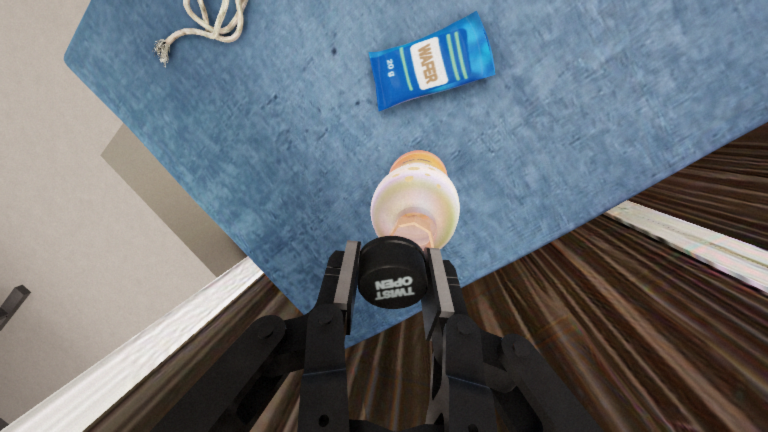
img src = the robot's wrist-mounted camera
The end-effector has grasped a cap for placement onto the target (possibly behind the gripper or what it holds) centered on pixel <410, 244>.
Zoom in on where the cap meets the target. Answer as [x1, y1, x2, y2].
[330, 170, 450, 290]
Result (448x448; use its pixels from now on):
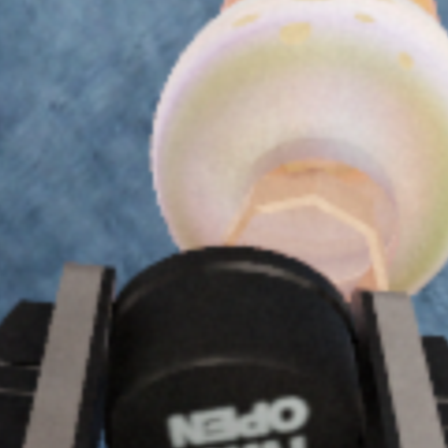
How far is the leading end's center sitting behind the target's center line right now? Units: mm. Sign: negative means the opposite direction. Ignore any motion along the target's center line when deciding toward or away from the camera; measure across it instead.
-0.6
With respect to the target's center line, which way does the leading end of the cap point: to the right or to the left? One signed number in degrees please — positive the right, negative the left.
-10
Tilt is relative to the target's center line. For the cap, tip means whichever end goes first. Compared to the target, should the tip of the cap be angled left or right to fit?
Right.
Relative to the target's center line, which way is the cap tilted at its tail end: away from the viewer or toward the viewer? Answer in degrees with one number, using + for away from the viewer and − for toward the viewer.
17
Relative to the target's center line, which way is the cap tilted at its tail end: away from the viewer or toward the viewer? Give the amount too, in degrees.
Away, 17°
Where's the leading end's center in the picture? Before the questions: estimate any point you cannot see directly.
(230, 339)
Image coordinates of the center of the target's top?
(300, 276)
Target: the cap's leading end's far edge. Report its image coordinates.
(209, 419)
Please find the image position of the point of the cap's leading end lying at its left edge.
(105, 328)
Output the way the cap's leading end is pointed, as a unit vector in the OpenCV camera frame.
[0.02, -0.60, 0.80]
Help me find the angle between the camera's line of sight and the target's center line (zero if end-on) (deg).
25°
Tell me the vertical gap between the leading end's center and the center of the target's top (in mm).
25.2 mm
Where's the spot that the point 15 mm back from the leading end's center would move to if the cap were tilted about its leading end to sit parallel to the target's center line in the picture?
(213, 400)
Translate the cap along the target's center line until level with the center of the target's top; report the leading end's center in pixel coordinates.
(250, 262)
